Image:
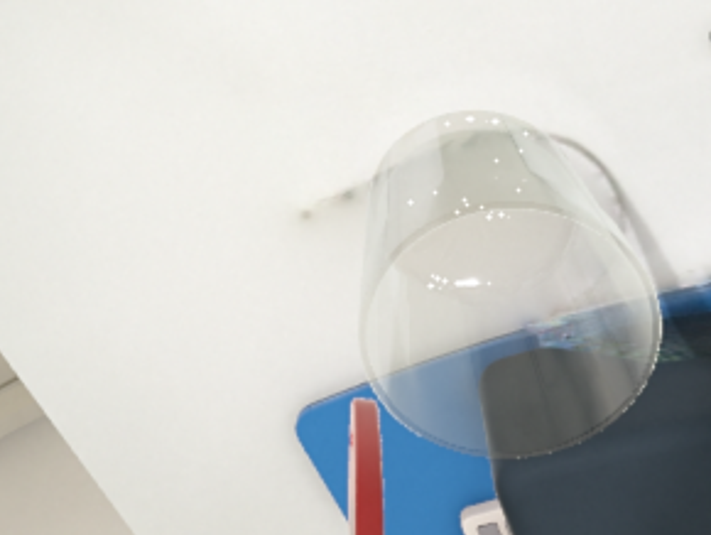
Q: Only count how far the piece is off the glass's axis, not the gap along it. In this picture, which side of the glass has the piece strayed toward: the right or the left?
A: It has strayed toward the left.

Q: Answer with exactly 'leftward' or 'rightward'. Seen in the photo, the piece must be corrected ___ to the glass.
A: rightward

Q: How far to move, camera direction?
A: 21.1 mm away from the camera.

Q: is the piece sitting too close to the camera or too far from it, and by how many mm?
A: too close to the camera, 21.1 mm

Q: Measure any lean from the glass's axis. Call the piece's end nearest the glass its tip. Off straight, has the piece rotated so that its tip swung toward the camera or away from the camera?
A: Toward the camera
